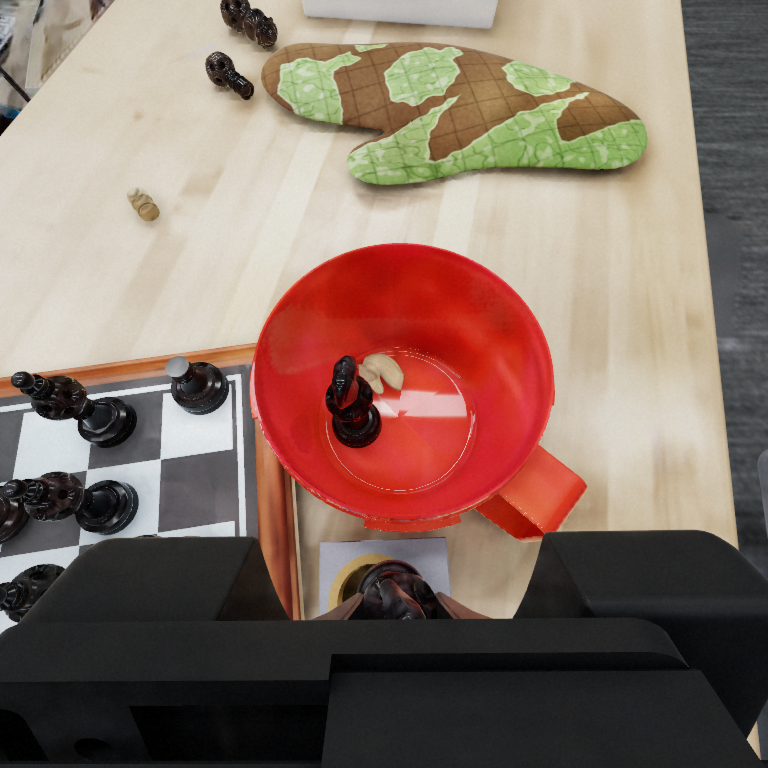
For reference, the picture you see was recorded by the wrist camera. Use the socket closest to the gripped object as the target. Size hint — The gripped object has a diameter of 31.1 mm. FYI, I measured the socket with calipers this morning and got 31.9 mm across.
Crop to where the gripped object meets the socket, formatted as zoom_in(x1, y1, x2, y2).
zoom_in(250, 460, 470, 680)
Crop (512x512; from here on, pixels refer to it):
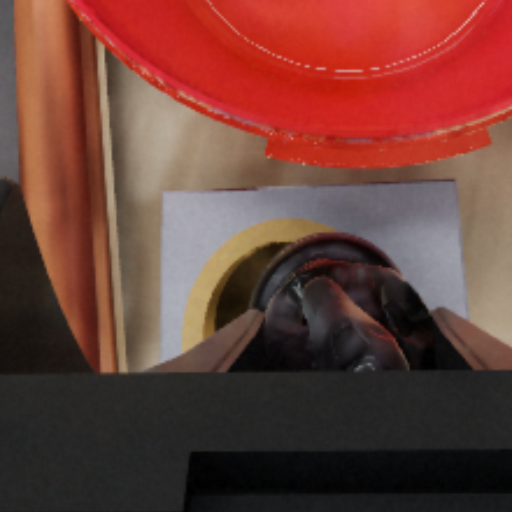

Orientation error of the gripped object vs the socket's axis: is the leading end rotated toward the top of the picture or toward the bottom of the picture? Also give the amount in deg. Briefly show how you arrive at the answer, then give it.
Leading end at (331, 323)
50 mm back along its center line: (347, 359)
If it were straight, that would be at (338, 348)
The difference has a component of 11.7 px toward the bottom of the picture
At about 8.26 px/mm, that's 11.7 / 8.26 = 1.4 mm
Its rear end leans asin(1.4 / 50) = 2° that way, so its leading end points toward the top of the picture
Final answer: Up, 2°

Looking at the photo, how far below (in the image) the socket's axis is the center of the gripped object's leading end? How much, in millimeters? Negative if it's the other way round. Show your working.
Leading end at (331, 323), socket at (288, 333)
Gap along the axis ≈ 3.6 mm
Pushed straight in, it lands at (331, 322)
Its miss has a component of 10.8 px toward the top of the picture
Scale that way ≈ 6.01 px/mm
Offset = 10.8 / 6.01 = 1.8 mm
Final answer: -1.8

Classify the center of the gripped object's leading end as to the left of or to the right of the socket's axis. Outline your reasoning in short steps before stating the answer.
Leading end at (331, 323), socket at (288, 333)
Gap along the axis ≈ 3.6 mm
Pushed straight in, it lands at (331, 322)
Its miss has a component of 42.7 px right
Scale that way ≈ 5.36 px/mm
Offset = 42.7 / 5.36 = 8.0 mm
Final answer: Right

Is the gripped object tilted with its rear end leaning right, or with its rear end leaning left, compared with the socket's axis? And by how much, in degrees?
Right, 1°
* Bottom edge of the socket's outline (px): (287, 432)
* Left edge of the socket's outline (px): (202, 332)
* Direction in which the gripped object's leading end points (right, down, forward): [-0.02, 0.37, 0.93]
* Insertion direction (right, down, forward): [0.00, 0.40, 0.92]
